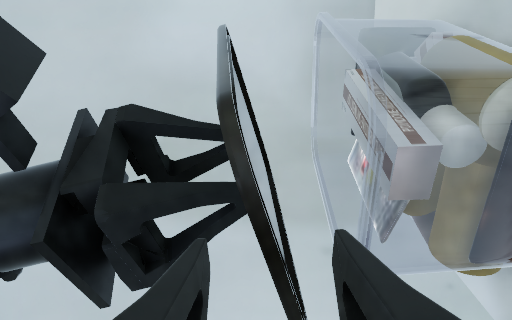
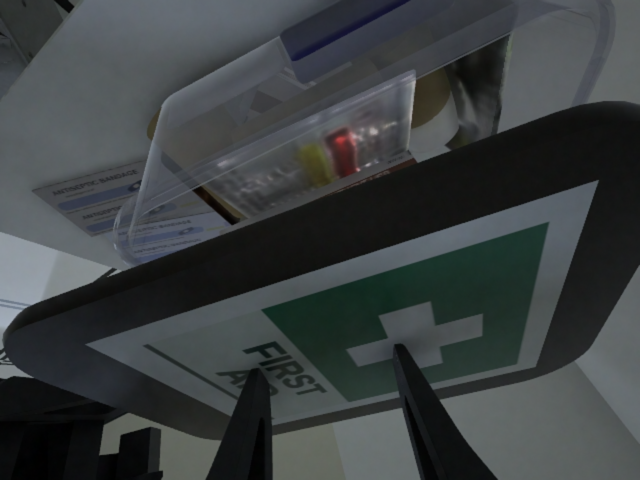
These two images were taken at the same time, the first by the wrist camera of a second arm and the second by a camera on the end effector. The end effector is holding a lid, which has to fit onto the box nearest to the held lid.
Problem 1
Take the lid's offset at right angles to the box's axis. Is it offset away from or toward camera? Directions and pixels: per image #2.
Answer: Away
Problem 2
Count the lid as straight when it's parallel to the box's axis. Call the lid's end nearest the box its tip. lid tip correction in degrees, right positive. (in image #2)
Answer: -6.8
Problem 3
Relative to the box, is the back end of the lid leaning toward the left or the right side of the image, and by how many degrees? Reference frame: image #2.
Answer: Toward the left side, 6.8 degrees
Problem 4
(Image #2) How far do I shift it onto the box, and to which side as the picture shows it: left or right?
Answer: 29.0 mm to the right
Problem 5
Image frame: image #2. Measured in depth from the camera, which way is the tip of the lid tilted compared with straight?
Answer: Away from the camera
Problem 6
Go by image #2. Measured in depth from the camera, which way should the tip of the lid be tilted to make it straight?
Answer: Toward the camera
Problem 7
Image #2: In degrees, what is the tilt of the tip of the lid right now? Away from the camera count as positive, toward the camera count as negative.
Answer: +12.8°
